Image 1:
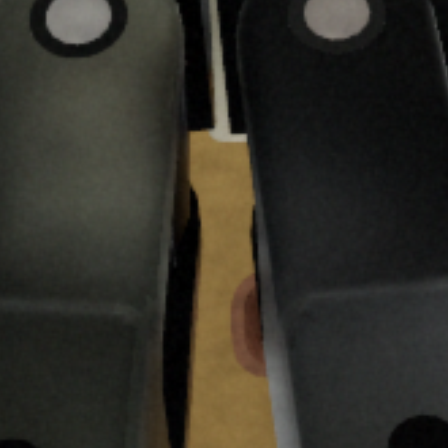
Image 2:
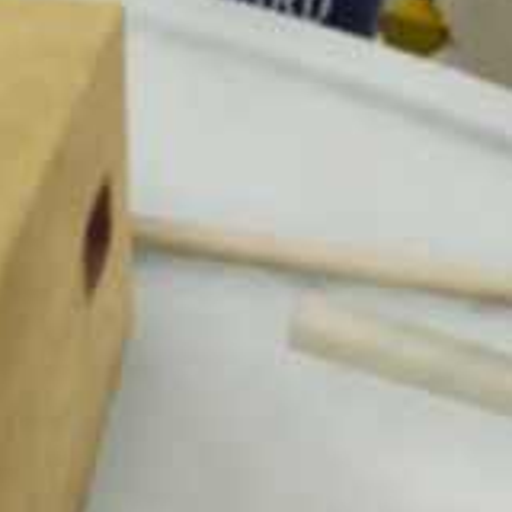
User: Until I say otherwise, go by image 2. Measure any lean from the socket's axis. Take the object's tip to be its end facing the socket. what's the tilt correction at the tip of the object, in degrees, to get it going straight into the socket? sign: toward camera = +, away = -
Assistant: +7°
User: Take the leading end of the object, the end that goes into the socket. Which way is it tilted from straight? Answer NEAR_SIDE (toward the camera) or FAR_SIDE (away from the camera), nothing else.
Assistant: FAR_SIDE
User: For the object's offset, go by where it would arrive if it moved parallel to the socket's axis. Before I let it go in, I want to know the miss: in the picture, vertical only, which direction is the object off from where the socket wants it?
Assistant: Down
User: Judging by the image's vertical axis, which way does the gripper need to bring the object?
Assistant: Up
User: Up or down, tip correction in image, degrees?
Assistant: Down 9°
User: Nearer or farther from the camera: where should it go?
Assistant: nearer
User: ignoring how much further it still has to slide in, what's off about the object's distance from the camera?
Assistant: it's too far
